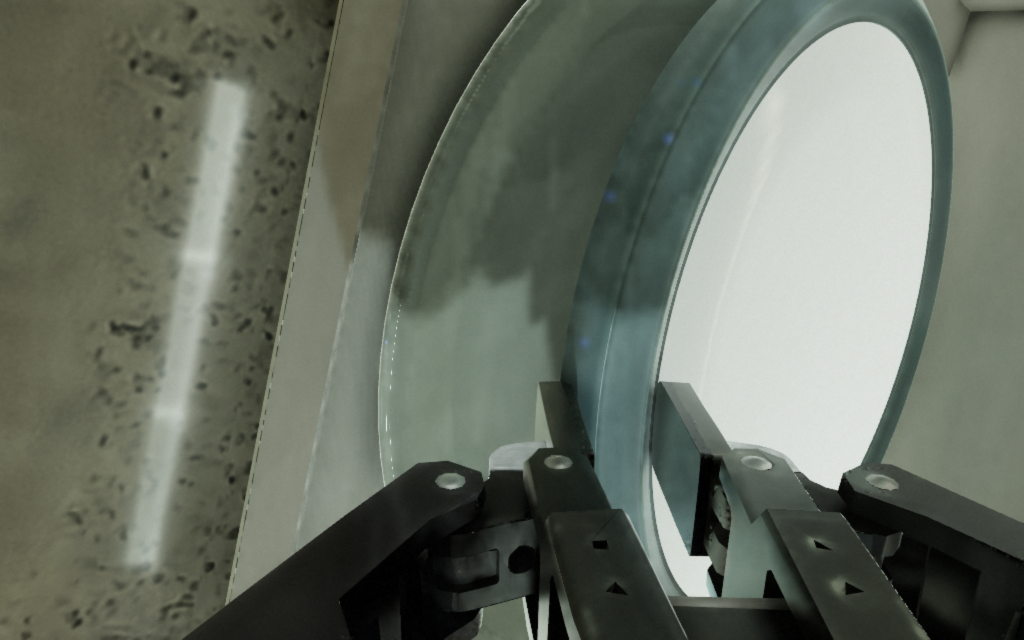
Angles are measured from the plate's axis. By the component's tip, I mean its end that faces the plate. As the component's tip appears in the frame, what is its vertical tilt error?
Tip tilted down

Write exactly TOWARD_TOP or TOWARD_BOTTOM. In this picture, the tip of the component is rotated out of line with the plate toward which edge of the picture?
TOWARD_BOTTOM

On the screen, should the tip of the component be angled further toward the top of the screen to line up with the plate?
Yes

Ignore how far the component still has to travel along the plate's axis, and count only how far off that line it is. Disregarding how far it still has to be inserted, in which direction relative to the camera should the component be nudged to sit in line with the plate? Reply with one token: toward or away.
toward

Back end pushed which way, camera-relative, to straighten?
Toward the camera.

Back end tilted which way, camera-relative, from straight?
Away from the camera.

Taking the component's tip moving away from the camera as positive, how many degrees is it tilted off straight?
-4°

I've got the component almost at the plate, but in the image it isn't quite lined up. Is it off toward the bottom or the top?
top
